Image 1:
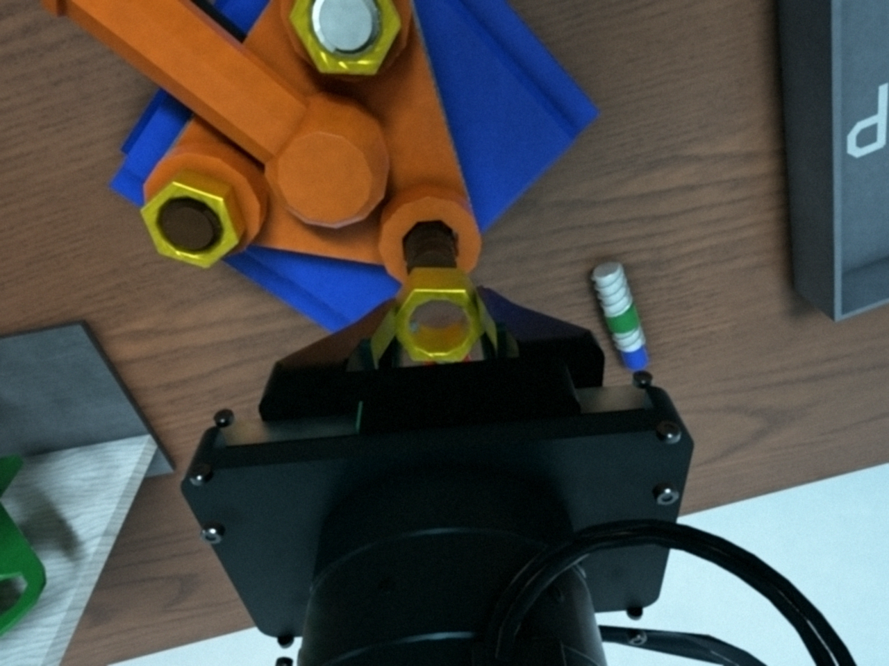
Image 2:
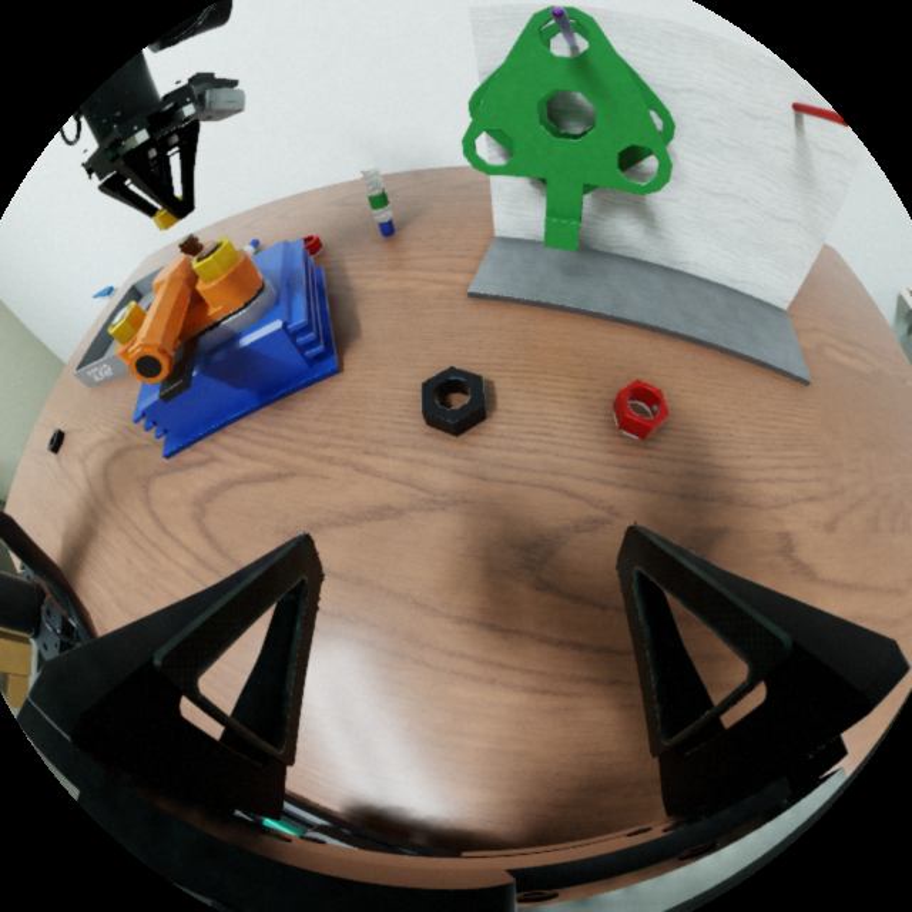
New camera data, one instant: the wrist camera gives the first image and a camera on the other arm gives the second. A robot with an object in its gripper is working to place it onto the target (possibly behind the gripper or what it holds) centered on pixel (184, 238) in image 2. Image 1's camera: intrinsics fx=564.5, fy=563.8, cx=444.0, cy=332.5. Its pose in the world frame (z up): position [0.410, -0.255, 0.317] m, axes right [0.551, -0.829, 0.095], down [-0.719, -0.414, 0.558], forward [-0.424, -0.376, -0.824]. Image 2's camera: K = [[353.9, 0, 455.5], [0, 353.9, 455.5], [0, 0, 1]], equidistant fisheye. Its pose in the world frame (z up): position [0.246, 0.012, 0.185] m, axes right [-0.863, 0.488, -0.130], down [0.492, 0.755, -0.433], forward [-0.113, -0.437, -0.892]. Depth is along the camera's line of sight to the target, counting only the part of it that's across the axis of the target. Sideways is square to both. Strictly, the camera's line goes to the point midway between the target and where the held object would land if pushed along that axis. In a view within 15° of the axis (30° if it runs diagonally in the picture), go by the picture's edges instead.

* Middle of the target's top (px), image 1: (432, 270)
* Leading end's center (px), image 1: (437, 303)
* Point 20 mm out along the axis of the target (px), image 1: (436, 295)
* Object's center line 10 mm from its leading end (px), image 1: (438, 318)
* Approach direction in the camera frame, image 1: [-0.09, -0.56, 0.82]
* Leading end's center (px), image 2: (176, 219)
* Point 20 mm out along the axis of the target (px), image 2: (173, 222)
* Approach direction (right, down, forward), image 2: [0.13, 0.43, 0.89]
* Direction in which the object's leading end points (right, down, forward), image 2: [0.07, 0.41, 0.91]
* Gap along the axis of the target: 20.1 mm
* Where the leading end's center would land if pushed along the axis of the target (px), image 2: (187, 236)
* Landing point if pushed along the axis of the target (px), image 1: (433, 277)

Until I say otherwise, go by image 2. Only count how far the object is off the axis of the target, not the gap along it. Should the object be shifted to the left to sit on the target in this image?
Yes

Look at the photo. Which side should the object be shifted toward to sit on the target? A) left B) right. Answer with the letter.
A
